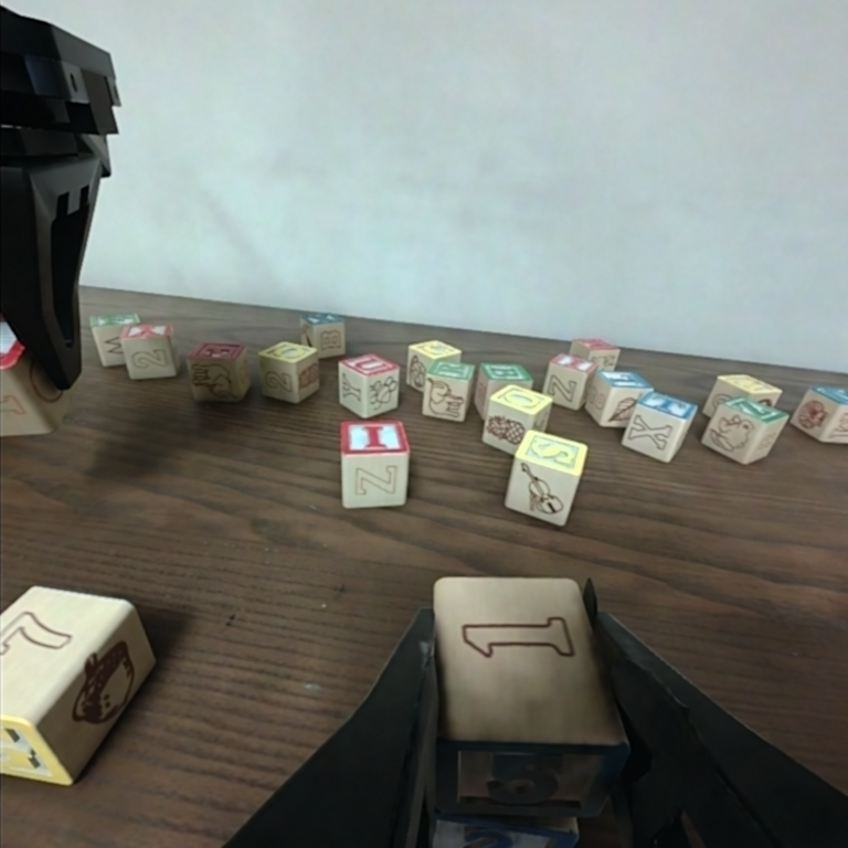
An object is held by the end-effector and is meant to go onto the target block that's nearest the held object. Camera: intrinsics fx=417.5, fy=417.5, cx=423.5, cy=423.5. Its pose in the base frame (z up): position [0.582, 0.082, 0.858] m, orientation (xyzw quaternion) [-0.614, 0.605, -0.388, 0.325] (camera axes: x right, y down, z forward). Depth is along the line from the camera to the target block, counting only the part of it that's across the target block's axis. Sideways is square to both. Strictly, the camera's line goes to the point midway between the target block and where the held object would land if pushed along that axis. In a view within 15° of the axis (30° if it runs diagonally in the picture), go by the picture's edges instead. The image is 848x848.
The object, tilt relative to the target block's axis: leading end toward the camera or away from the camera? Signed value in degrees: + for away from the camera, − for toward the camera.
5.1
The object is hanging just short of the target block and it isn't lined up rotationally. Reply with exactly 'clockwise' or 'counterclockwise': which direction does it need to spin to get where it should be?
clockwise
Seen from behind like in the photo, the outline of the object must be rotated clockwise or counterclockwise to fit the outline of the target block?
clockwise
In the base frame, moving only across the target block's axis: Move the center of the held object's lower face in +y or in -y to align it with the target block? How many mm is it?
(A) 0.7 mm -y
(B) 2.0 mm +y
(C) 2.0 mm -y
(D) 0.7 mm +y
D
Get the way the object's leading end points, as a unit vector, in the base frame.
[0.03, -0.12, -0.99]
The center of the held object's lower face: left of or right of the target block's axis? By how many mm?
0.6 mm right
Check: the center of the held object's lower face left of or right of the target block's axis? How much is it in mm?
0.6 mm right
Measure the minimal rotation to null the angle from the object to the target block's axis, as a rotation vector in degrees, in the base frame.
[7, 2, 0]
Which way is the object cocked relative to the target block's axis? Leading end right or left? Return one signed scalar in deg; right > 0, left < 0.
4.9
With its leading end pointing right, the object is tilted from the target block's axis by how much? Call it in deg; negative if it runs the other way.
4.9
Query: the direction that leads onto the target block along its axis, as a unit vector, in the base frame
[0.00, 0.00, -1.00]
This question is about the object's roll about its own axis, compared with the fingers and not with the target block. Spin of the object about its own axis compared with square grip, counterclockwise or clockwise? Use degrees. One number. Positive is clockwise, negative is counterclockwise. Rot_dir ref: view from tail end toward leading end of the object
-2.0
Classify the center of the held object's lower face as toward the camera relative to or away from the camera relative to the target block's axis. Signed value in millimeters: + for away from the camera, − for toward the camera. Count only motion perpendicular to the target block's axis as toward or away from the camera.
0.3
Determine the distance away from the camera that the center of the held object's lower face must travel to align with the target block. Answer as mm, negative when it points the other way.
-0.3
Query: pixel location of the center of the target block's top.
(499, 733)
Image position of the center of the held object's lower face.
(505, 725)
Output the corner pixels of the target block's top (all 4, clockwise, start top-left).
(440, 658), (552, 674), (580, 835), (430, 812)
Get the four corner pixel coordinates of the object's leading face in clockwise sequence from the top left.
(438, 655), (558, 657), (596, 819), (436, 813)
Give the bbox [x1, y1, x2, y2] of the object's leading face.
[436, 655, 596, 819]
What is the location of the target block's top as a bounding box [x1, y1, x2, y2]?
[430, 658, 580, 835]
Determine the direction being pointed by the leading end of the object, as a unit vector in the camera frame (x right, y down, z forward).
[0.04, 0.85, 0.52]
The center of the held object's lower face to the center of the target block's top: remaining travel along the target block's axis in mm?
3.7 mm
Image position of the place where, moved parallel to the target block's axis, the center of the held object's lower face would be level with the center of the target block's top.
(502, 733)
